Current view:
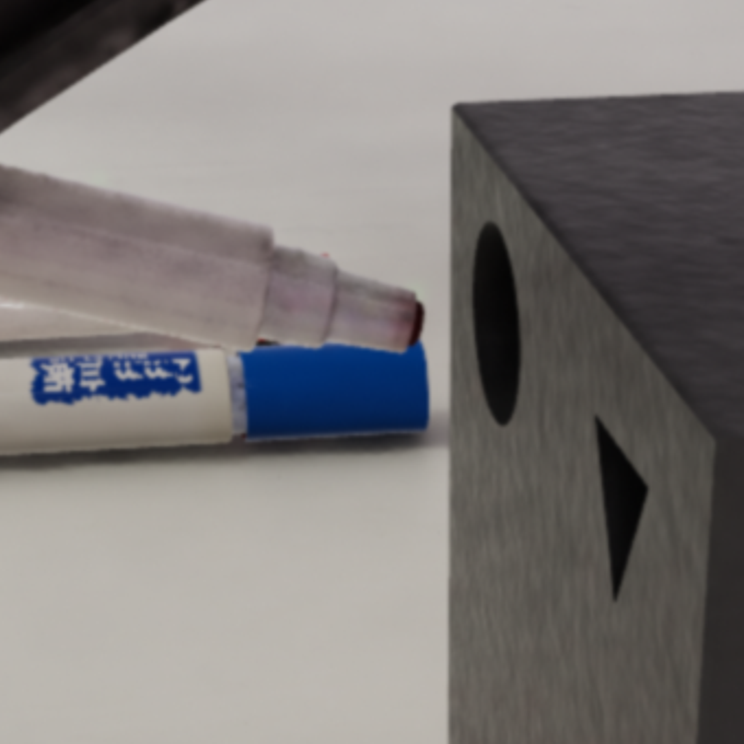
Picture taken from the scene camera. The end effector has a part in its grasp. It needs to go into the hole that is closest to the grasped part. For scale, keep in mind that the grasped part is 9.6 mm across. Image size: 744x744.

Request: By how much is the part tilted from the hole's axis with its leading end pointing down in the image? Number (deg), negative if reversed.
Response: 15
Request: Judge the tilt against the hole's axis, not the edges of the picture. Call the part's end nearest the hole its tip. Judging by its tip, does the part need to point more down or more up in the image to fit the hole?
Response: up
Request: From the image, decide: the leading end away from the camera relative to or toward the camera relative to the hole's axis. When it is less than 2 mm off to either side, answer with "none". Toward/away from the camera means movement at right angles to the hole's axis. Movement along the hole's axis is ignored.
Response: none
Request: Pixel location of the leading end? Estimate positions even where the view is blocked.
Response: [421, 325]
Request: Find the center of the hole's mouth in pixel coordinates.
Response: [495, 324]
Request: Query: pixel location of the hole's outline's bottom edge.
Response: [502, 426]
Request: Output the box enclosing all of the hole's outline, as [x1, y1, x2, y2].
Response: [472, 220, 520, 426]
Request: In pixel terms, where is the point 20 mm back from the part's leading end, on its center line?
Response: [164, 268]
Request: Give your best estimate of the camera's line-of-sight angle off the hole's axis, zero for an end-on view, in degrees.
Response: 77
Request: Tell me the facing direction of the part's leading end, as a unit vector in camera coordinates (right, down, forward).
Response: [0.95, 0.14, 0.26]
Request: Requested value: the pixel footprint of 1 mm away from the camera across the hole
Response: 2.9
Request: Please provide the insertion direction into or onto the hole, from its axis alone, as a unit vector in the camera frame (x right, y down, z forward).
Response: [0.96, -0.12, 0.25]
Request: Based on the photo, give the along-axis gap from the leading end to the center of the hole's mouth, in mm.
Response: 5.8
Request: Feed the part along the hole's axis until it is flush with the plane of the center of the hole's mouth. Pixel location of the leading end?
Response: [494, 320]
